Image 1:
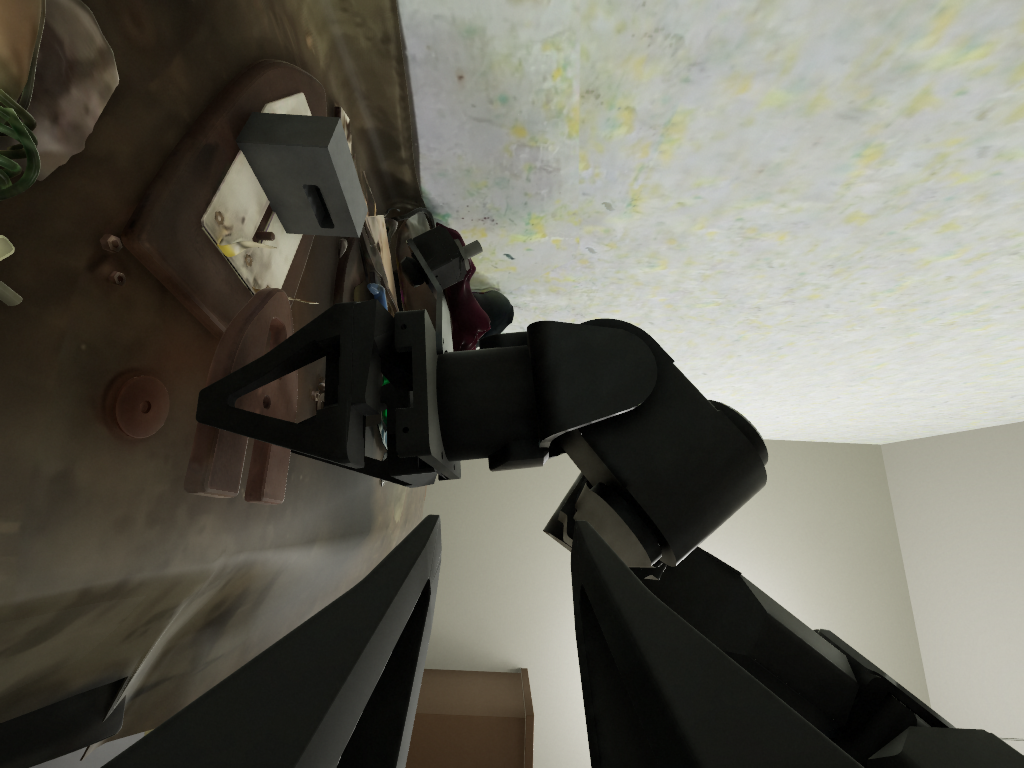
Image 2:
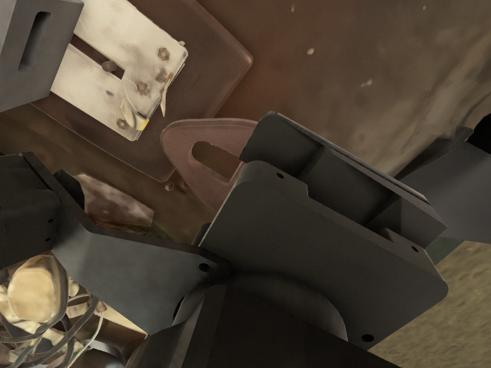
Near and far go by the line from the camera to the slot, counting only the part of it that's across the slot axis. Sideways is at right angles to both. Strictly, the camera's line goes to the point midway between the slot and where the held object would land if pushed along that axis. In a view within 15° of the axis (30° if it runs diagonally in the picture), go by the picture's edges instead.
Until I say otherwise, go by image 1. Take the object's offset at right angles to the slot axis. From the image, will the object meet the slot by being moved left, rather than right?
No
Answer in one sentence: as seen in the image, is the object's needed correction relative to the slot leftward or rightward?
Its needed correction is rightward.
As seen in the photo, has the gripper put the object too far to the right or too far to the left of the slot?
It has put it too far to the left.
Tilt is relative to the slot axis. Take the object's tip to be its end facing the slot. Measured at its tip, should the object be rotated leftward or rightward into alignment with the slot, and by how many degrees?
Rightward, 9°
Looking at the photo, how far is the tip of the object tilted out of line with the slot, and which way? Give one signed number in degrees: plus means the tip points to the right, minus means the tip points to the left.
-9°
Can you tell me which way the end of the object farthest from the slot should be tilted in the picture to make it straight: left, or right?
Left
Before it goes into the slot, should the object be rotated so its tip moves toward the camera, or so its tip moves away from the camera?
It should be rotated so its tip moves away from the camera.
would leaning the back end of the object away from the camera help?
no
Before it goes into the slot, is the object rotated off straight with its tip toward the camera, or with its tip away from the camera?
It's rotated with its tip toward the camera.
